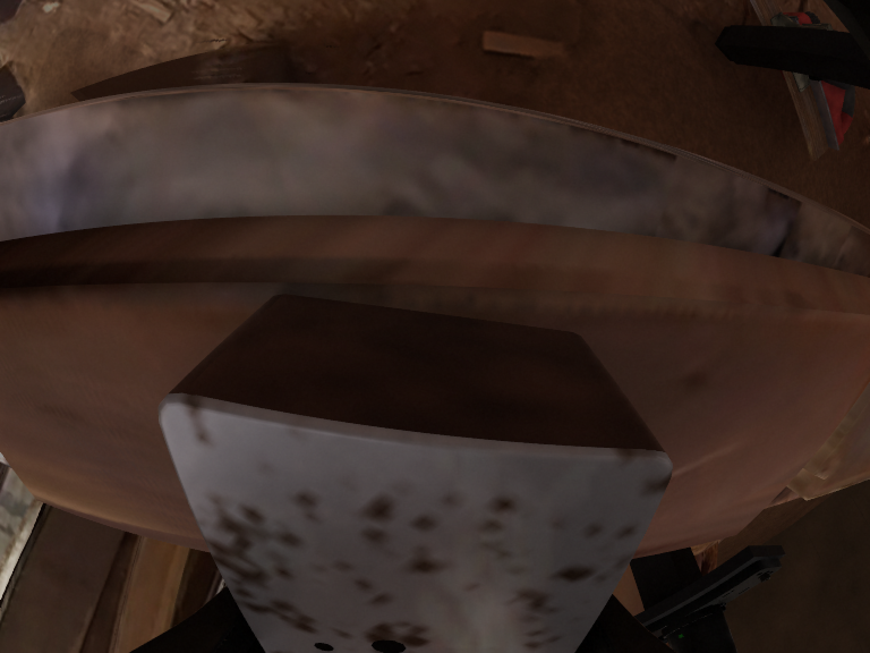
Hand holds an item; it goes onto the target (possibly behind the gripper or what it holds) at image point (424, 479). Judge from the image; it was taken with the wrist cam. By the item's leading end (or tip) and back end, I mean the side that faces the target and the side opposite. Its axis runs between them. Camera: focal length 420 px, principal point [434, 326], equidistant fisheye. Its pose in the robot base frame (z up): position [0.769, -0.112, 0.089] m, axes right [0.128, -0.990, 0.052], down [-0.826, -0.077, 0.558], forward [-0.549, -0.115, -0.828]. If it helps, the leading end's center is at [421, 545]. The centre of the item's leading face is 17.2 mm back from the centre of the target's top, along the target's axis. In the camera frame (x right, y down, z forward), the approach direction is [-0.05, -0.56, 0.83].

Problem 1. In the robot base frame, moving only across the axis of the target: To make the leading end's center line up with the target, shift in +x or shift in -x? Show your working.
Move right ≈ 1.5 mm, along [0.13, -0.99, 0.00]
Move away from the camera ≈ -5.7 mm, along [-0.99, -0.13, 0.00]
x: 1.5 × 0.13 + -5.7 × -0.99 = 5.8 mm
So: +x
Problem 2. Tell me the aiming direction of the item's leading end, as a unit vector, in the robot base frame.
[-0.20, -0.08, -0.98]
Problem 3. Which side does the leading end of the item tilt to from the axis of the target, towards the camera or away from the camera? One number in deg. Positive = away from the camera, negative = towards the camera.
+12
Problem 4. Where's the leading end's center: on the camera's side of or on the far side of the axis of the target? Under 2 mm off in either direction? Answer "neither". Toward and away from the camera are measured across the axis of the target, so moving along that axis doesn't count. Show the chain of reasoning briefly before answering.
Leading end at [421, 545], target at [424, 479]
Gap along the axis ≈ 17.2 mm
Pushed straight on, it lands at [419, 491]
Its miss has a component of 11.7 px away from the camera
Scale that way ≈ 2.03 px/mm
Offset = 11.7 / 2.03 = 5.8 mm
So: far side
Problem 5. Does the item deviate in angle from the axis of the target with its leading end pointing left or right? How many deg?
3° right
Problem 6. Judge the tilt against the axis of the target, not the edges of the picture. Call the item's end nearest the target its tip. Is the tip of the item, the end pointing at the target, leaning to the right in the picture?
Yes
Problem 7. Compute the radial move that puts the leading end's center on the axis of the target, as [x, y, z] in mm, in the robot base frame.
[5.9, -0.7, 0.0]
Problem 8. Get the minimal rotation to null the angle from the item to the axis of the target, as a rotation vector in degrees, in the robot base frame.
[5, -12, 0]
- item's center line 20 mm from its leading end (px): [419, 612]
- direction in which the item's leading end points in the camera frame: [0.01, -0.37, 0.93]
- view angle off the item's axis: 52°
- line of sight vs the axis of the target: 55°
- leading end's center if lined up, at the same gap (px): [427, 535]
